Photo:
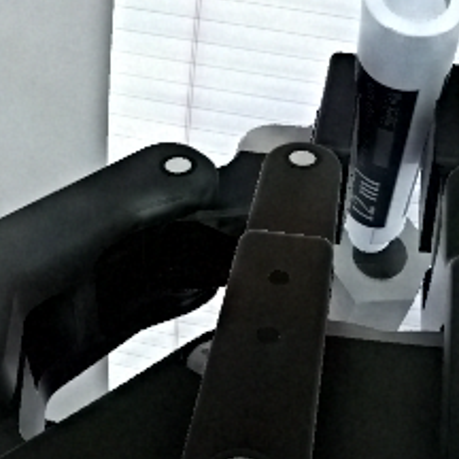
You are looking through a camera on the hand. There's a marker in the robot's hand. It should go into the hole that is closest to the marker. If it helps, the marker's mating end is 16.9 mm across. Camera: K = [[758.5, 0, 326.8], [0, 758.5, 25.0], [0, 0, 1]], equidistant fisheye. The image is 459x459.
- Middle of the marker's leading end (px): (370,232)
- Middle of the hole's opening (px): (379,254)
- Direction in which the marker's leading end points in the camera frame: [-0.02, 0.61, 0.80]
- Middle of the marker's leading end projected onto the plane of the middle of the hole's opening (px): (353,280)
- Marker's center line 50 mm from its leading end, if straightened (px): (404,132)
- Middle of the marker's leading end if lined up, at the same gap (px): (399,204)
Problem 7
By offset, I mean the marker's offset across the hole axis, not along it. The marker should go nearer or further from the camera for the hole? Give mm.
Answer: Further, 12 mm.
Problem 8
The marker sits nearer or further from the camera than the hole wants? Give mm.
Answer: Nearer, 12 mm.
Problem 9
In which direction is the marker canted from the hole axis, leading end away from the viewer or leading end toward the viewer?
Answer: Away
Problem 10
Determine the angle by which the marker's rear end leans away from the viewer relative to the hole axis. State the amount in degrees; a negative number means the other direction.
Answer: -6
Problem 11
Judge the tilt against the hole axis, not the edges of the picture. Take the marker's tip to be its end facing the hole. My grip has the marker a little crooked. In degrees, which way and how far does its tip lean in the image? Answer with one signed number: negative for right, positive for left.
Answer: -3°
